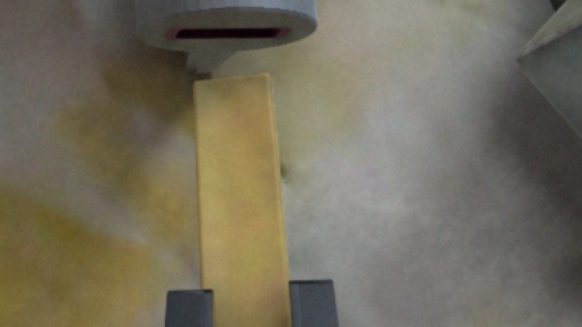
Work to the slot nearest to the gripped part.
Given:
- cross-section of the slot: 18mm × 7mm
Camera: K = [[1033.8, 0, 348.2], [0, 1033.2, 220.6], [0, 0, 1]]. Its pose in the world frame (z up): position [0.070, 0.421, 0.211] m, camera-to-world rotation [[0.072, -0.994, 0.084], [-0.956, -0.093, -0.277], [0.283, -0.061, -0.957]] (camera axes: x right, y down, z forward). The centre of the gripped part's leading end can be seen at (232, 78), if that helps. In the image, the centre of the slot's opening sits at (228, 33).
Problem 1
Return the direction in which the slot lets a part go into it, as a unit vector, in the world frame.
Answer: [0.99, 0.15, 0.00]

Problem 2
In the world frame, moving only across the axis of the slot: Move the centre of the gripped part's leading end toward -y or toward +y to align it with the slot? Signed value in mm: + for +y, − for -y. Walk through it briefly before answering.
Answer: Move to the right ≈ -0.1 mm, along [0.15, -0.97, 0.19]
Move away from the viewer ≈ 3.3 mm, along [0.03, -0.19, -0.98]
y: -0.1 × -0.97 + 3.3 × -0.19 = -0.5 mm
=> -0.5

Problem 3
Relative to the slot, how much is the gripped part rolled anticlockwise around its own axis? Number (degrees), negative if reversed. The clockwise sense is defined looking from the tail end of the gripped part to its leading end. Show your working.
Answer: Across its leading end, its midline runs from (193, 82) to (271, 74)
Matched to the slot, that would run from (192, 77) to (271, 79)
So it's rolled about 17° anticlockwise
=> +17

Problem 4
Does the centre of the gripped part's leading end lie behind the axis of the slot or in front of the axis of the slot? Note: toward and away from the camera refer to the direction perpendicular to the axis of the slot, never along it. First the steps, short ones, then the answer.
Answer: Leading end at (232, 78), slot at (228, 33)
Gap along the axis ≈ 8.5 mm
Pushed straight in, it lands at (228, 28)
Its miss has a component of 4.5 px toward the viewer
Scale that way ≈ 1.34 px/mm
Offset = 4.5 / 1.34 = 3.4 mm
=> In front

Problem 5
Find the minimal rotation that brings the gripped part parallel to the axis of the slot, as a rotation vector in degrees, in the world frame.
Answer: [2, -14, 3]

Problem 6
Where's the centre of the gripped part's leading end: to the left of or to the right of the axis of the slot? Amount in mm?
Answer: Right, 0.1 mm

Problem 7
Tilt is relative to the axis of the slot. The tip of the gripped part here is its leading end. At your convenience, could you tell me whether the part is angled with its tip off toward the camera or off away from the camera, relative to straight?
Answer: Away

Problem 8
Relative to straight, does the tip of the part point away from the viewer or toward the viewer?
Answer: away
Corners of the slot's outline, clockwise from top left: (179, 29), (283, 28), (275, 37), (174, 38)
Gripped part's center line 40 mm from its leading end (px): (247, 307)
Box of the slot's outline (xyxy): [174, 28, 283, 38]
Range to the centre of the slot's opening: 18.4 cm
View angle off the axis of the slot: 77°
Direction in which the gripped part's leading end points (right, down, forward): [-0.09, -0.95, 0.29]
